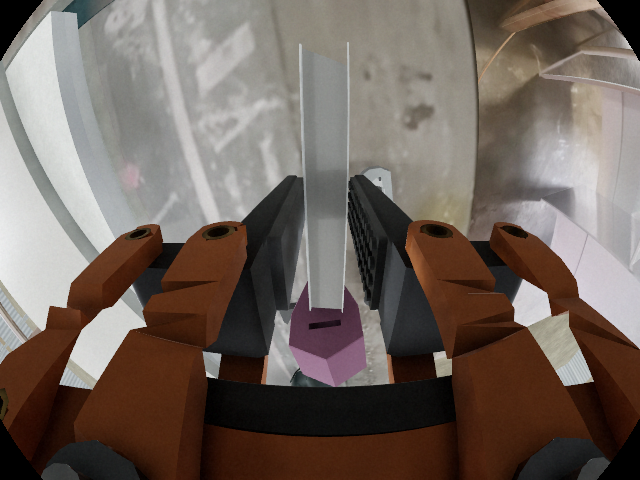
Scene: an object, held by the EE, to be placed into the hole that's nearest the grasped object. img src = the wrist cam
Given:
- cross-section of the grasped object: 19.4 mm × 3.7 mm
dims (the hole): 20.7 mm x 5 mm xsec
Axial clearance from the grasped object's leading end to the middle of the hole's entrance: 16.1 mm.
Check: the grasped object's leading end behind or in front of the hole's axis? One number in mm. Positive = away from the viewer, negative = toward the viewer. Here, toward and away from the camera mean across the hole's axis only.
-2
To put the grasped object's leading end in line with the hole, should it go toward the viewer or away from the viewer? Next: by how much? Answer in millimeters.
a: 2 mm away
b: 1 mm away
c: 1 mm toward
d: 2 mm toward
a
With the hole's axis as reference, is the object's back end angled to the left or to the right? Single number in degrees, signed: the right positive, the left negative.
10
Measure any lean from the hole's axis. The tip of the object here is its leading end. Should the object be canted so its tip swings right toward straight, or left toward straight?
Right
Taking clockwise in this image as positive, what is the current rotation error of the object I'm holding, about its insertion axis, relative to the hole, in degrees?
+7°
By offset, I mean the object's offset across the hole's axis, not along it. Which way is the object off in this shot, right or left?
It's off to the right.
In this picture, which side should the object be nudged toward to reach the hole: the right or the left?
It should be nudged toward the left.
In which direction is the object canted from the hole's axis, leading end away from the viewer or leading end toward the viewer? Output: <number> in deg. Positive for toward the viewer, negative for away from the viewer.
1
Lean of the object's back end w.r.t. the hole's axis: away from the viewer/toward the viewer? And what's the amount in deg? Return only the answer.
1 deg away
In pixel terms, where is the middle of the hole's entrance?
(324, 324)
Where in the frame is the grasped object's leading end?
(326, 309)
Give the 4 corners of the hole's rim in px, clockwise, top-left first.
(308, 323), (340, 319), (341, 325), (308, 329)
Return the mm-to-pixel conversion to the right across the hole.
1.6
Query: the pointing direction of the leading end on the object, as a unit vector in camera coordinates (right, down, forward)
[0.02, 0.87, 0.49]
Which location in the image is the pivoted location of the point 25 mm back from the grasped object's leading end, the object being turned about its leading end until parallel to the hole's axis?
(318, 277)
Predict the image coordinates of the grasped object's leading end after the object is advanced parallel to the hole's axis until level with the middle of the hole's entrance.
(330, 326)
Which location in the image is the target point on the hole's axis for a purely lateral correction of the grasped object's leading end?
(320, 308)
